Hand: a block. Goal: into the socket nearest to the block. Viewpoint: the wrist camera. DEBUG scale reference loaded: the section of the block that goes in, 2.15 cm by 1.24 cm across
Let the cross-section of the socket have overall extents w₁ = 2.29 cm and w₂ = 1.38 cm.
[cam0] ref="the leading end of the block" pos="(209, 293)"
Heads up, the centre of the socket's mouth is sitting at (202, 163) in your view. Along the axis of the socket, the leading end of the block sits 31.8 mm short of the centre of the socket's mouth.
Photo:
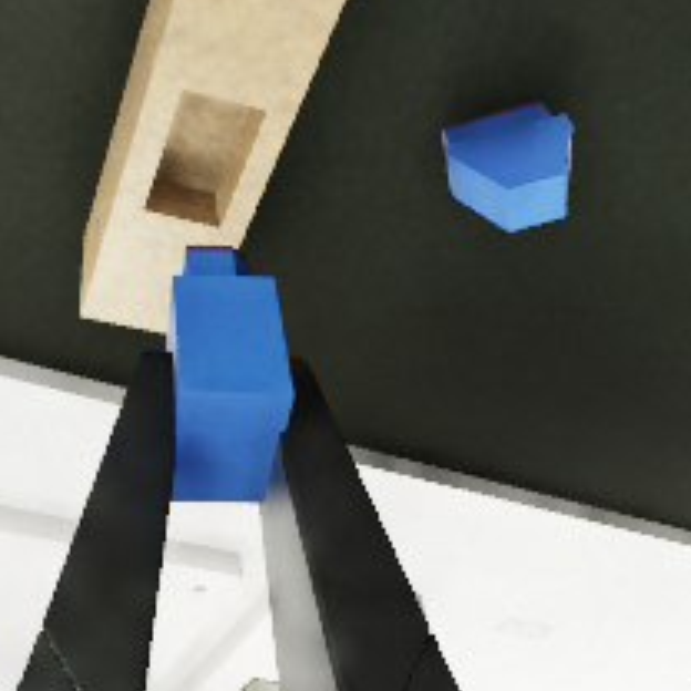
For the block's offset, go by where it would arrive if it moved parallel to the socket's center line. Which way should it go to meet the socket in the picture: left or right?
Right
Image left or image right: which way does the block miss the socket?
Image left
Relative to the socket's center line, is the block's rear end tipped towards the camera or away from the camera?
away
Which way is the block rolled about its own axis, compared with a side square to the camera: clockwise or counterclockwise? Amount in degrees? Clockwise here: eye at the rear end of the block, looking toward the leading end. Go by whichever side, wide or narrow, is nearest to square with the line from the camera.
clockwise, 9°
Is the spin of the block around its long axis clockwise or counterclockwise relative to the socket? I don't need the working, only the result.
counterclockwise
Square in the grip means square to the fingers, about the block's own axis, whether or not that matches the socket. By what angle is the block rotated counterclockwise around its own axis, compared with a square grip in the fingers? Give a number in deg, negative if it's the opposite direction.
0
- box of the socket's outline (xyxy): [143, 88, 267, 228]
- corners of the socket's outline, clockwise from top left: (182, 88), (267, 111), (219, 228), (143, 210)
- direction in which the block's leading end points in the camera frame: [-0.04, -0.73, 0.68]
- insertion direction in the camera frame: [-0.04, -0.69, 0.72]
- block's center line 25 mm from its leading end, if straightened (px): (224, 432)
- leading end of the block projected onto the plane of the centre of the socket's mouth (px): (196, 169)
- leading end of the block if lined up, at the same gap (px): (216, 286)
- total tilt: 3°
